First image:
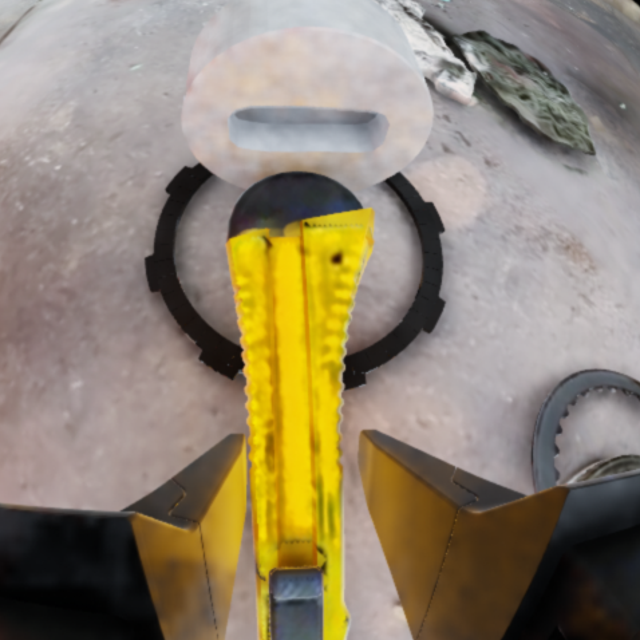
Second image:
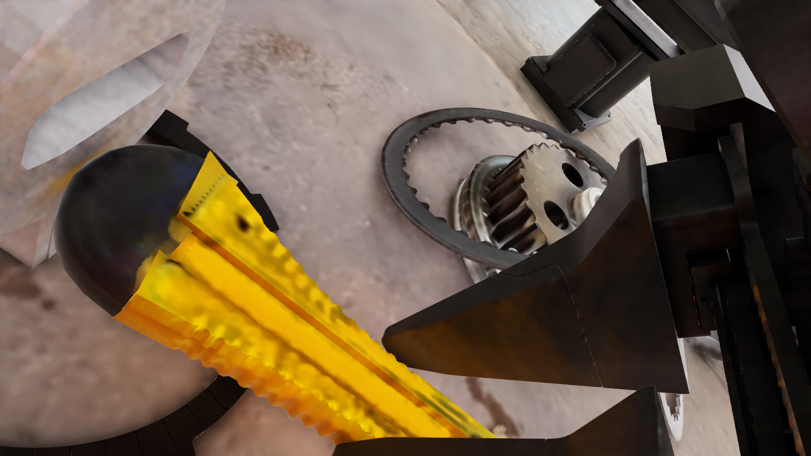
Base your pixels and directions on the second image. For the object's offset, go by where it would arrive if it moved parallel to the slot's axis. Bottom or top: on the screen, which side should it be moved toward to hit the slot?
top

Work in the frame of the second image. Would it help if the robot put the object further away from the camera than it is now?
No

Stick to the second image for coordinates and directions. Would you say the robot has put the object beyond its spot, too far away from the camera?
Yes

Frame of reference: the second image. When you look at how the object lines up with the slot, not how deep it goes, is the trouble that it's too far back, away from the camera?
Yes

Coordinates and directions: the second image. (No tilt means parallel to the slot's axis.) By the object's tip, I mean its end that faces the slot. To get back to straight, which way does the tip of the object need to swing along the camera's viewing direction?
Away from the camera

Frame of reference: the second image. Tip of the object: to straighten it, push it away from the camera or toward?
Away
